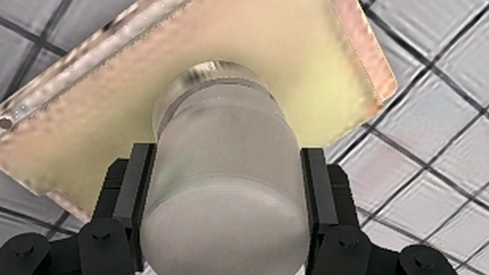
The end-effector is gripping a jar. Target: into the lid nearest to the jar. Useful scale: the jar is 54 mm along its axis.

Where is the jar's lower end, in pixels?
[229, 135]
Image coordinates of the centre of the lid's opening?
[220, 133]
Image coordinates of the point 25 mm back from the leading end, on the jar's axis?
[227, 181]
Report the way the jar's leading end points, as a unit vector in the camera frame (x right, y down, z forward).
[0.03, -0.61, 0.79]
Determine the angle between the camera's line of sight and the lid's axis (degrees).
38
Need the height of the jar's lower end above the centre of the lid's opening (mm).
7.5
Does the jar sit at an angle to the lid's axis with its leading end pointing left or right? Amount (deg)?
15° right
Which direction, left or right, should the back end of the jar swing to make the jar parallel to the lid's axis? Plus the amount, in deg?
15° right
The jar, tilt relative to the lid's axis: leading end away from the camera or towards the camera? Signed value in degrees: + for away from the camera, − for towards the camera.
6
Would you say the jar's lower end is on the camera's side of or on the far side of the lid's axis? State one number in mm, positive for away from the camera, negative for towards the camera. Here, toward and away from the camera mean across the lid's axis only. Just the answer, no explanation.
-3.5
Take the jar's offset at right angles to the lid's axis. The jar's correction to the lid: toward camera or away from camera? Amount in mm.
Away from camera, 3.5 mm.
